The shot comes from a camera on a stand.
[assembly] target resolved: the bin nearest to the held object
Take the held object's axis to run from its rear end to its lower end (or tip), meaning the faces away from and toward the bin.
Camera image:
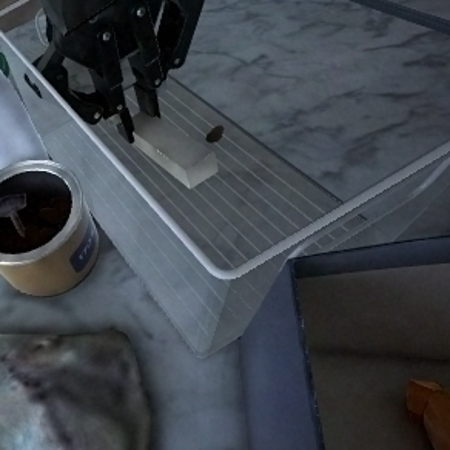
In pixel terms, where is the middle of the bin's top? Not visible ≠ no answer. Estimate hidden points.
(174, 177)

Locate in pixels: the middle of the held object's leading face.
(167, 153)

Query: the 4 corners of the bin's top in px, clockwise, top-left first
(37, 137), (159, 67), (396, 240), (199, 362)

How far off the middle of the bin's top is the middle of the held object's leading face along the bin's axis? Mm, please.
19.4 mm

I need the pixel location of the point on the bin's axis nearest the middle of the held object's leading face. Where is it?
(173, 161)

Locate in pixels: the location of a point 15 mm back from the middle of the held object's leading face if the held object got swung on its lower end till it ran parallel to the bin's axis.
(166, 139)

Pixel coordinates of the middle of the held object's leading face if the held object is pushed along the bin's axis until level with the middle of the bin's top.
(168, 169)

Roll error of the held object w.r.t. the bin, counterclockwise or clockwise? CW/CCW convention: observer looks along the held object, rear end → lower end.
Clockwise

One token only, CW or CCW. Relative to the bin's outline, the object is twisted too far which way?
CW

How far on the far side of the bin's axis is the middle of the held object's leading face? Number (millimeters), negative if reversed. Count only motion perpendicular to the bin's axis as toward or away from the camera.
8.4

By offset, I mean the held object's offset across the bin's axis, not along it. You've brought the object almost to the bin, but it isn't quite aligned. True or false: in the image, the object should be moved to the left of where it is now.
False

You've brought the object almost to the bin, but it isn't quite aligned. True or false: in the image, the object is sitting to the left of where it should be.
True

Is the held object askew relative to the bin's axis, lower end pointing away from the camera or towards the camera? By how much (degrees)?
Towards, 9.9°

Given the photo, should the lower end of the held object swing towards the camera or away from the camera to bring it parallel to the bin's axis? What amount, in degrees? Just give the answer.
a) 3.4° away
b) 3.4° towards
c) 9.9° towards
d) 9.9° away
d

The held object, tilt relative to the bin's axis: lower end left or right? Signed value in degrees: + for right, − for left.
12.1

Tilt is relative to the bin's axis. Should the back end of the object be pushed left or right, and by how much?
Right, 12.1°
